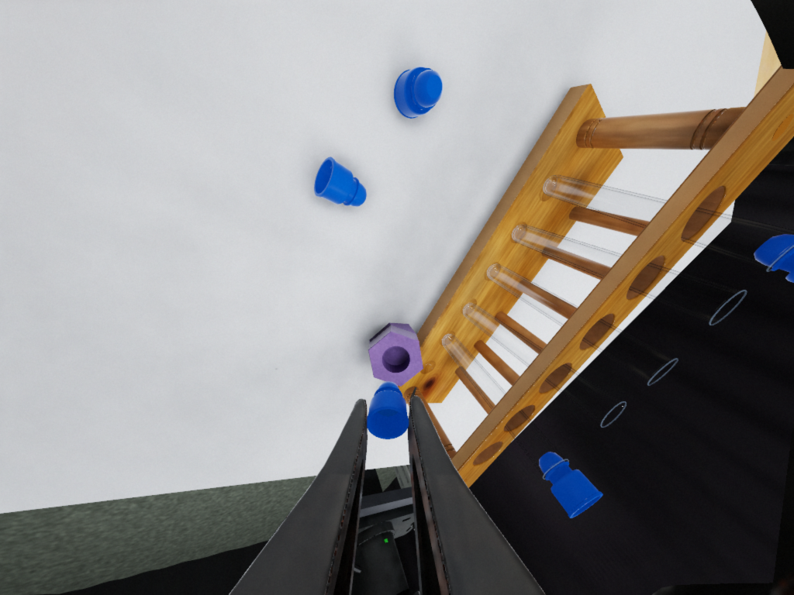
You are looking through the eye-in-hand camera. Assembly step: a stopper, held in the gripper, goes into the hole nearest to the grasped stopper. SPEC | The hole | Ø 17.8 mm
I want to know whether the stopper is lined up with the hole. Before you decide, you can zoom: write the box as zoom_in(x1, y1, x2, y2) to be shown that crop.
zoom_in(300, 300, 450, 450)
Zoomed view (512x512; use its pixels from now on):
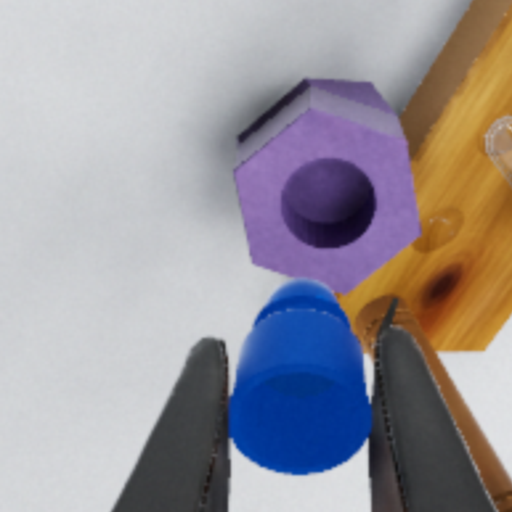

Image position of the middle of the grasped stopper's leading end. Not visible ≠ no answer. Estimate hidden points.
[302, 300]

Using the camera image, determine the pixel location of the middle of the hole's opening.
[328, 203]

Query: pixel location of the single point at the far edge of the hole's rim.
[329, 249]

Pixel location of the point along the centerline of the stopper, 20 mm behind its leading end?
[299, 421]

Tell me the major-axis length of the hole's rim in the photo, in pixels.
96 px

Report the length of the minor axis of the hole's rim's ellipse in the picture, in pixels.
91 px

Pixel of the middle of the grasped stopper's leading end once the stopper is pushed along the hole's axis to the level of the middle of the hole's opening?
[304, 188]

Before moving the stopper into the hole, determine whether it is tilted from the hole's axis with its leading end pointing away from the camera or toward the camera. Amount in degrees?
Toward, 11.9 degrees

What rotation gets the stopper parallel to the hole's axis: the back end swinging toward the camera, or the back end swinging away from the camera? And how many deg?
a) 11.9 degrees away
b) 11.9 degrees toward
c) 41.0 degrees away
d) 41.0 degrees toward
b

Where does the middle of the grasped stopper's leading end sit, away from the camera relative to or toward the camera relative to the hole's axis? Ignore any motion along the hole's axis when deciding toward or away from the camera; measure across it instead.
Toward

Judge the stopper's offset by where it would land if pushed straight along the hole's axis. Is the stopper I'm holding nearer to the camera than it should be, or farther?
It's nearer than it should be.
